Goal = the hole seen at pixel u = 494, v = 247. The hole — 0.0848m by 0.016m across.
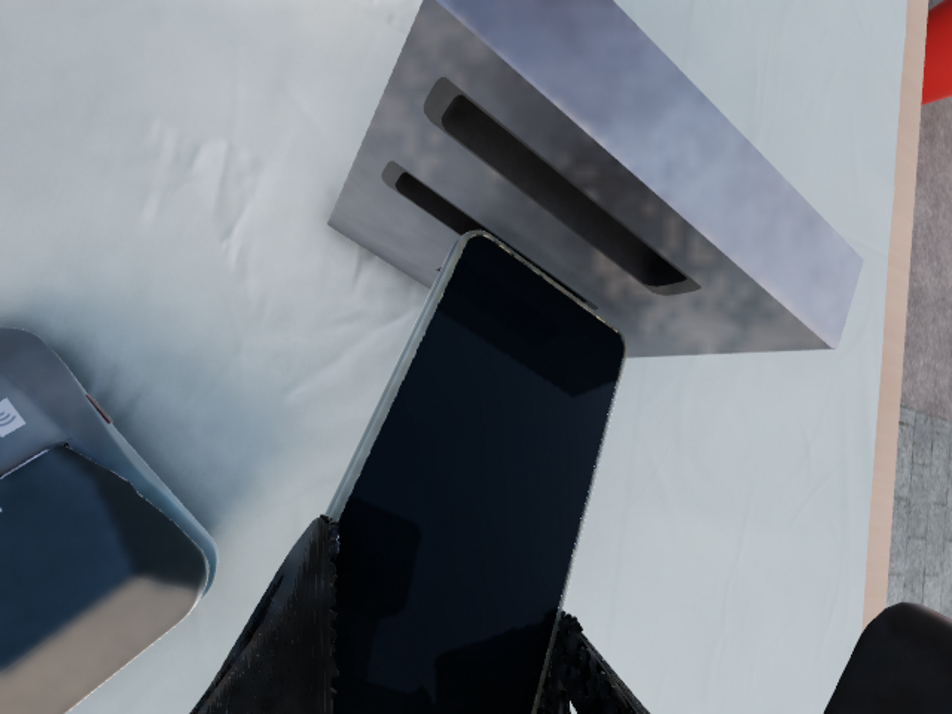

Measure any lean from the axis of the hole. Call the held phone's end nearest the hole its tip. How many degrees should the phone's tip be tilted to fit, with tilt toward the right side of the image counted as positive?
4°

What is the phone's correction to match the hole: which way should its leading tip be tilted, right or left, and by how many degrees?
Right, 4 degrees

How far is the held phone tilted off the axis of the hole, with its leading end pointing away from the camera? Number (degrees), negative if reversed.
+11

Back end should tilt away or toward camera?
away

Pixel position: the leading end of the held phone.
(550, 286)

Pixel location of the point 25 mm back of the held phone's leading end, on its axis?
(530, 343)

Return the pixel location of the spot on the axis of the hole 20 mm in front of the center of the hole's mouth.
(471, 291)

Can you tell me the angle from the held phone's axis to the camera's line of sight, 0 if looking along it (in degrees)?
56

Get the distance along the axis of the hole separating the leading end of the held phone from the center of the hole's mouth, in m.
0.0062

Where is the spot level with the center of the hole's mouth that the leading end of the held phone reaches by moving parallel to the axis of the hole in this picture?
(557, 272)
